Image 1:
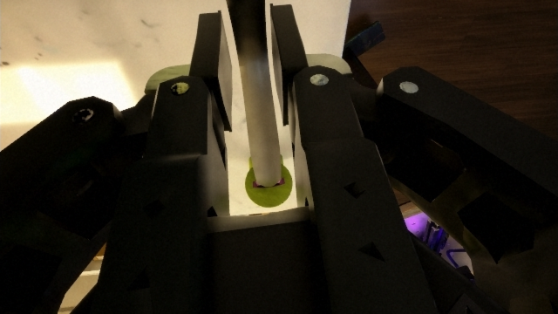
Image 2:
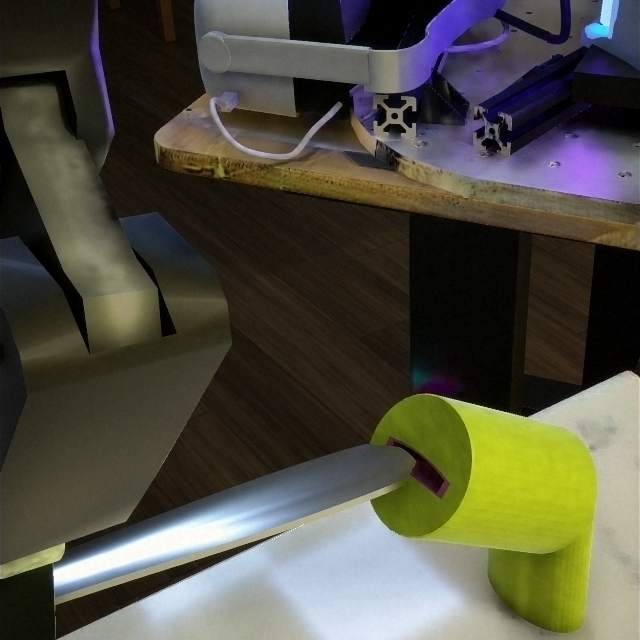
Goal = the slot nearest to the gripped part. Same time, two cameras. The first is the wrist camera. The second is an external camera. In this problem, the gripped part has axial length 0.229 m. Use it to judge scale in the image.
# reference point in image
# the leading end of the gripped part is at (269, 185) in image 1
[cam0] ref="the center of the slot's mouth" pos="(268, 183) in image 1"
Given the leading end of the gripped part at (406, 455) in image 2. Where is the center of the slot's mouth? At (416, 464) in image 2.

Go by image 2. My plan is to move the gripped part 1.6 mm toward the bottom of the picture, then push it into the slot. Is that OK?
No. Tilt the gripped part's rear end 24 deg toward the top of the picture and 9 deg toward the viewer, pivoting on its leading end. Then make that move, and push it straight in.
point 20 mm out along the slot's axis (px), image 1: (268, 180)
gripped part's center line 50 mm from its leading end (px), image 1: (263, 138)
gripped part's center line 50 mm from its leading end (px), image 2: (221, 520)
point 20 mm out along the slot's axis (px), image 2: (356, 453)
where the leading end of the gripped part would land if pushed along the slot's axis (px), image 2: (419, 458)
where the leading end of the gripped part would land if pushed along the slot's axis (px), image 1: (269, 185)
